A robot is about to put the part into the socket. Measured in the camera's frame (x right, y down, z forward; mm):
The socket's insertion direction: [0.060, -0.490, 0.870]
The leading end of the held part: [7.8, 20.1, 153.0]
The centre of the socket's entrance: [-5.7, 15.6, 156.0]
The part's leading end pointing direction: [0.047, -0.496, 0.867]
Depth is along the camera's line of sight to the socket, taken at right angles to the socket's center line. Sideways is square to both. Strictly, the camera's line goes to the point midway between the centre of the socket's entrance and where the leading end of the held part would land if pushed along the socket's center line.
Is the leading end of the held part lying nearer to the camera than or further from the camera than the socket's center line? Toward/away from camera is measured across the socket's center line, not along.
further
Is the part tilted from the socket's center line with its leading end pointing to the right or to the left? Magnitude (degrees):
1° left
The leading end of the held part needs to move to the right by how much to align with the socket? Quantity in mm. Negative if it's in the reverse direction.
-14
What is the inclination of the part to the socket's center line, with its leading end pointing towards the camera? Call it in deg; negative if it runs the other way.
0
